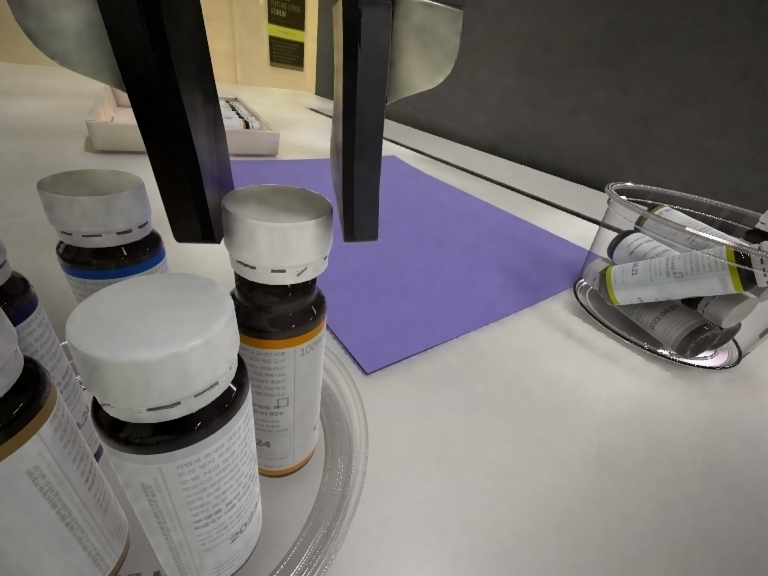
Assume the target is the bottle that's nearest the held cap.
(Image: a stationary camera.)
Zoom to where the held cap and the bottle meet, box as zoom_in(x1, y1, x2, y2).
zoom_in(200, 160, 360, 320)
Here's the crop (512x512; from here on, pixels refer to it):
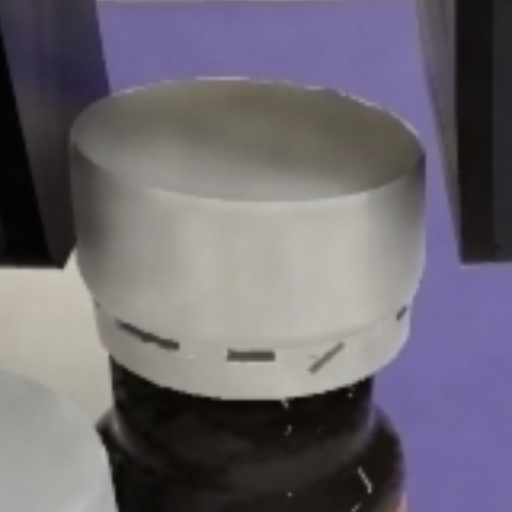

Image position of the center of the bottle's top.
(245, 349)

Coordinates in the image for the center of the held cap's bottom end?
(258, 318)

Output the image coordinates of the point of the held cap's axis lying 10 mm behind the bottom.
(255, 182)

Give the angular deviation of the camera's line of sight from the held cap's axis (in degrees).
60

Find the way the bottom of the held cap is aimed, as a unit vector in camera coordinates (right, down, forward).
[-0.14, 0.83, 0.54]

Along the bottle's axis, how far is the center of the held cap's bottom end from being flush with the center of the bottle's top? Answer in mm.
3.7 mm

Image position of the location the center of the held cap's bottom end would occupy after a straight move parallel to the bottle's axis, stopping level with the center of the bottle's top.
(259, 364)

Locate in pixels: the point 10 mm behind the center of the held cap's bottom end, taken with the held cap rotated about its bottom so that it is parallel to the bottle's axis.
(256, 182)

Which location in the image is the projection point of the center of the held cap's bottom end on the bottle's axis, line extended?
(244, 304)

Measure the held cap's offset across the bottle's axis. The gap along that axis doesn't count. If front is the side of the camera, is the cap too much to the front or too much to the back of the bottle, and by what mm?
Too much to the front, 2.0 mm.

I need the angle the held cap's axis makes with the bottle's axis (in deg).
0
